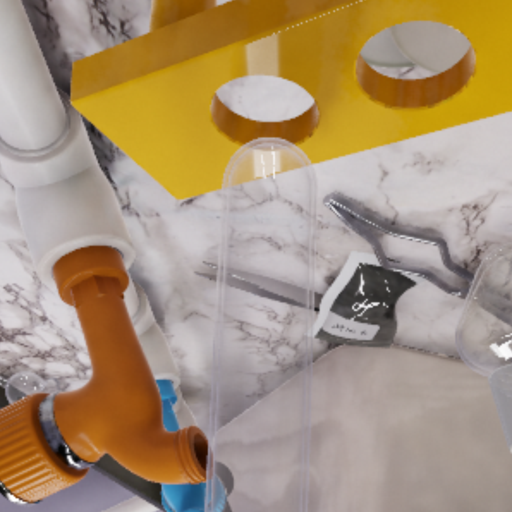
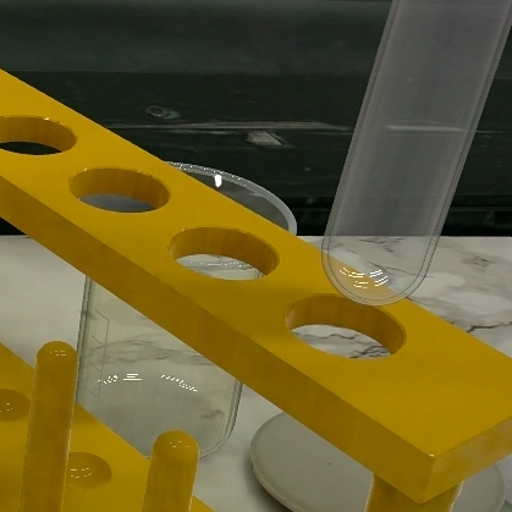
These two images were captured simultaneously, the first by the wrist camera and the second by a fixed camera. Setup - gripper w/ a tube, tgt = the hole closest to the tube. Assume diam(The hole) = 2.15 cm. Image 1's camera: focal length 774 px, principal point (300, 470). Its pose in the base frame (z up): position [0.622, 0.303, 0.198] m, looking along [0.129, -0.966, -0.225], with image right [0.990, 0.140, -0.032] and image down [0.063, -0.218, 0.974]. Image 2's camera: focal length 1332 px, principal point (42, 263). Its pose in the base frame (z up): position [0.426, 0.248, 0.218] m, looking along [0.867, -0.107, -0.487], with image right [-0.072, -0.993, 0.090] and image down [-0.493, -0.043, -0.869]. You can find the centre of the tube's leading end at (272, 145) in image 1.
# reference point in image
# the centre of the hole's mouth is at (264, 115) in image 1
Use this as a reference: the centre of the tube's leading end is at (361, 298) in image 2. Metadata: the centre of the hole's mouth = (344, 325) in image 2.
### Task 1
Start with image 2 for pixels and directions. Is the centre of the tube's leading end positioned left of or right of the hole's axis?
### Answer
Right
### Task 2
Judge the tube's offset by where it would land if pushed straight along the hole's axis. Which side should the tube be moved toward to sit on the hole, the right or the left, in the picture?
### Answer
left
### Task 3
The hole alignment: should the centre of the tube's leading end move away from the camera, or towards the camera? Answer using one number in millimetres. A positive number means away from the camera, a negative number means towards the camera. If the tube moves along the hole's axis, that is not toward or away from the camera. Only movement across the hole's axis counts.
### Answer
-3.0
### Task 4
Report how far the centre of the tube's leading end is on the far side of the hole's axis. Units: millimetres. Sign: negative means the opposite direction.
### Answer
3.0
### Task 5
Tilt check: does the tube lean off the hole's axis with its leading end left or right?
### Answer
Left
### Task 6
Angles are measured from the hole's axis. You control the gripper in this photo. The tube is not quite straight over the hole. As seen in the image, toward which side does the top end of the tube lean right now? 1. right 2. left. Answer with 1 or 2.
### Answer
1
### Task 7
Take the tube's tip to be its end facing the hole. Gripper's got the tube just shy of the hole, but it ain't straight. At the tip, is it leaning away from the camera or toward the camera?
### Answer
Toward
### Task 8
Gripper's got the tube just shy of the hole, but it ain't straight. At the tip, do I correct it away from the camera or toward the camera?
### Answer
Away
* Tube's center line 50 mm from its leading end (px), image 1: (262, 379)
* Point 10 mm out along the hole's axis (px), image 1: (262, 158)
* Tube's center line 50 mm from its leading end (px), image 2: (441, 43)
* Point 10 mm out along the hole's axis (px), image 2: (355, 278)
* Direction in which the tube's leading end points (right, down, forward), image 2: [-0.16, 0.87, 0.47]
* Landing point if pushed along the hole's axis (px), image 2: (356, 319)
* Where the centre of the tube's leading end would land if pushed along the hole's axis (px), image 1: (273, 125)
